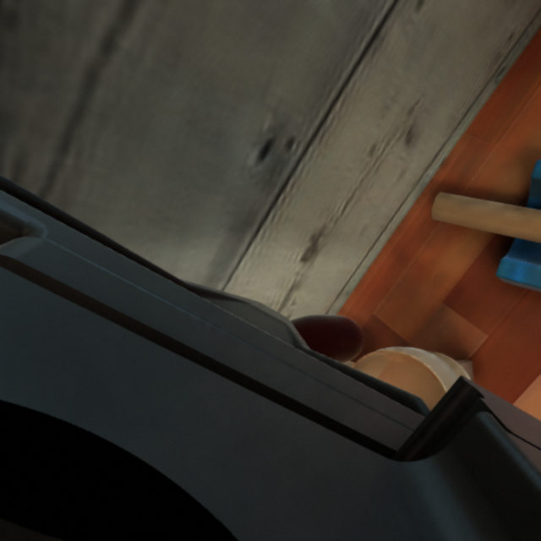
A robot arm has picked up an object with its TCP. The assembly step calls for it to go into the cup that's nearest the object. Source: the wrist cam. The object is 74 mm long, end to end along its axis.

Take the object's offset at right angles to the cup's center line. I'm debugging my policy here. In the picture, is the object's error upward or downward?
Upward

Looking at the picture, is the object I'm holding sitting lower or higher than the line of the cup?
higher

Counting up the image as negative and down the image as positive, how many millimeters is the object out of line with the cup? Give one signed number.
-30 mm

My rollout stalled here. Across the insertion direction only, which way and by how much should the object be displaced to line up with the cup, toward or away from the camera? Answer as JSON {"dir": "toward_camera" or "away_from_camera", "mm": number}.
{"dir": "toward_camera", "mm": 6}
